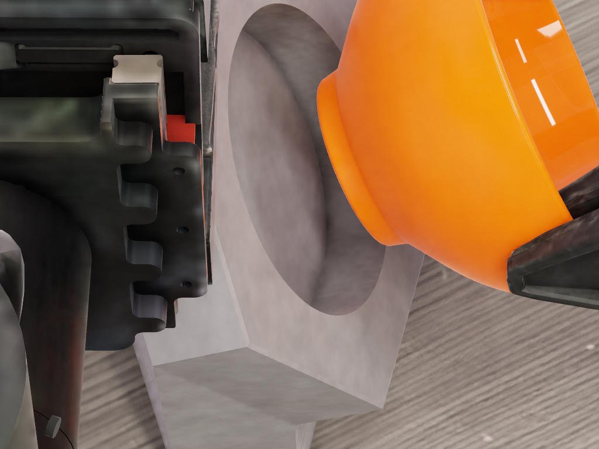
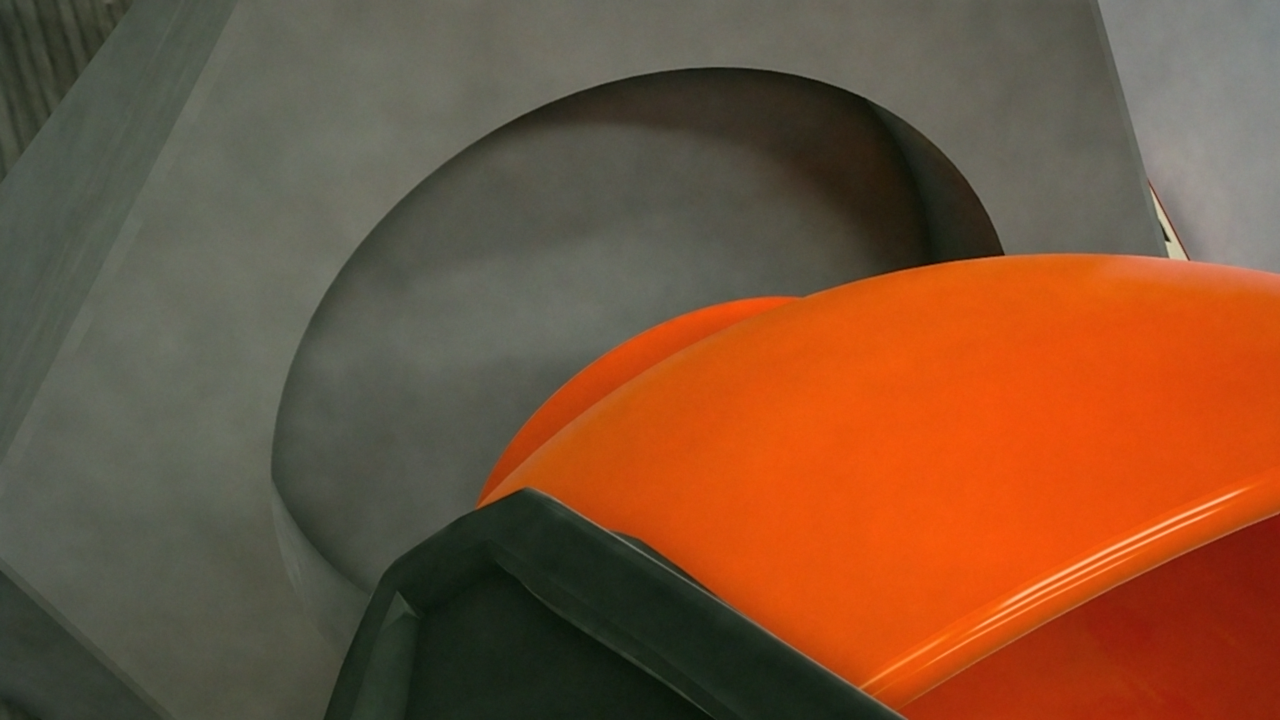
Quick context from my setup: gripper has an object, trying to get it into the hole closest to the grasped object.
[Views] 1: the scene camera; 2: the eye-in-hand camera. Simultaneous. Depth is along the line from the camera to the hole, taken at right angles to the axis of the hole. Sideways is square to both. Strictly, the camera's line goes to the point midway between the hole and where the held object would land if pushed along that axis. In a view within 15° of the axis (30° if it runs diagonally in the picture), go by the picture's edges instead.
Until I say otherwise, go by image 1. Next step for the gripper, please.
Swing the object's rear end 8.1° toward the bottom of the picture and 10.6° nearer to the camera, pivoting on its leading end. Shift the object 3.9 mm toward the top of the picture and 4.6 mm further from the camera. Then slide it straight in.
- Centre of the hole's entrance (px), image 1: [312, 158]
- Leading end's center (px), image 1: [356, 162]
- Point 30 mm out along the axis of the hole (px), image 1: [410, 134]
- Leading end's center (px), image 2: [693, 487]
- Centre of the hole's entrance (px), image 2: [672, 448]
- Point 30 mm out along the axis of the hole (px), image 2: [779, 616]
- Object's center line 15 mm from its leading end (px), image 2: [764, 597]
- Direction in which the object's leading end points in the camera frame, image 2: [-0.41, -0.62, 0.67]
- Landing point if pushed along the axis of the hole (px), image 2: [645, 413]
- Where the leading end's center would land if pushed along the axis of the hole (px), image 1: [308, 174]
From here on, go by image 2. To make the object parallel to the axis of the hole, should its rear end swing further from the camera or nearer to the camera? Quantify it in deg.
13.4° nearer
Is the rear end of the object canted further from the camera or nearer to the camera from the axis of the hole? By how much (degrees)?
13.4° further
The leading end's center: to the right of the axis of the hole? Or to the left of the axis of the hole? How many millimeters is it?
0.3 mm left
